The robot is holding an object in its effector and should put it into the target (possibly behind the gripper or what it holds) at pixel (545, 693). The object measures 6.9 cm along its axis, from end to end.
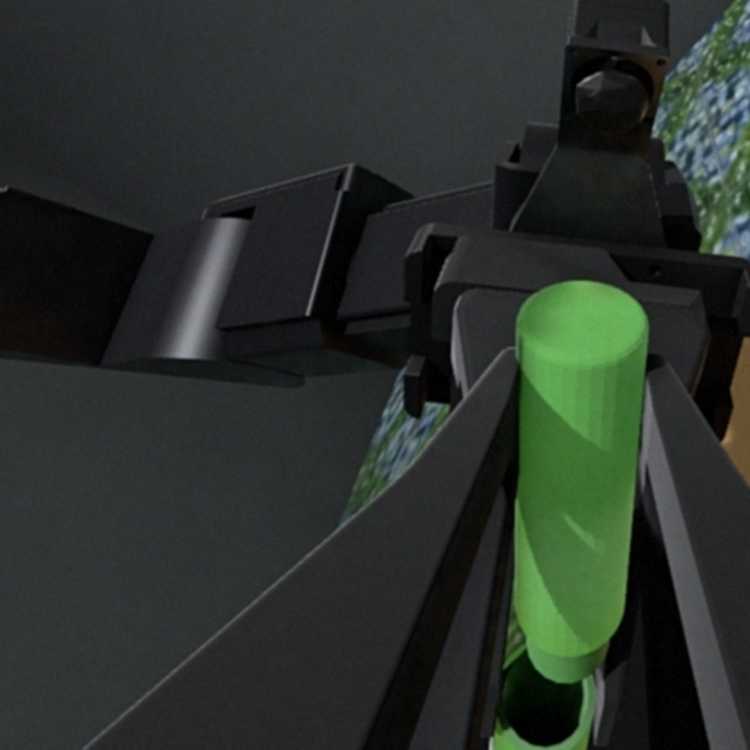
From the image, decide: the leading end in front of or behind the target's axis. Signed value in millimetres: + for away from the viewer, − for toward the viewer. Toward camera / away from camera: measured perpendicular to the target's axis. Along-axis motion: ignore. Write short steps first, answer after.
Leading end at (568, 636), target at (545, 693)
Gap along the axis ≈ 17.5 mm
Pushed straight in, it lands at (558, 692)
Its miss has a component of 2.8 px away from the viewer
Scale that way ≈ 6.3 px/mm
Offset = 2.8 / 6.3 = 0.4 mm
Answer: +0.4
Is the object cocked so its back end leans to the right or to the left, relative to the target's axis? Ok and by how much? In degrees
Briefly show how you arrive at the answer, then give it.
Leading end at (568, 636)
50 mm back along its center line: (578, 416)
If it were straight, that would be at (603, 432)
The difference has a component of 27.7 px to the left
At about 6.63 px/mm, that's 27.7 / 6.63 = 4.2 mm
Its back end leans asin(4.2 / 50) = 5° that way, so its leading end points to the right
Answer: 5° left
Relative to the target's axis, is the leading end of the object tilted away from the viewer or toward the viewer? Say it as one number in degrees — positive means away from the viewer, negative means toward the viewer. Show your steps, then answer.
If it were straight, the object would be seen about 29° from end-on
It's seen about 32° from end-on
Its back end leans 32 - 29 = 3° away from the viewer, so its leading end points toward the viewer
Answer: -3
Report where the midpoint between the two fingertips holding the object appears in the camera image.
(583, 381)
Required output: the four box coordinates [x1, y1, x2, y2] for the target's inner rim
[502, 645, 588, 746]
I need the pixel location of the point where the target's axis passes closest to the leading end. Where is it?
(555, 636)
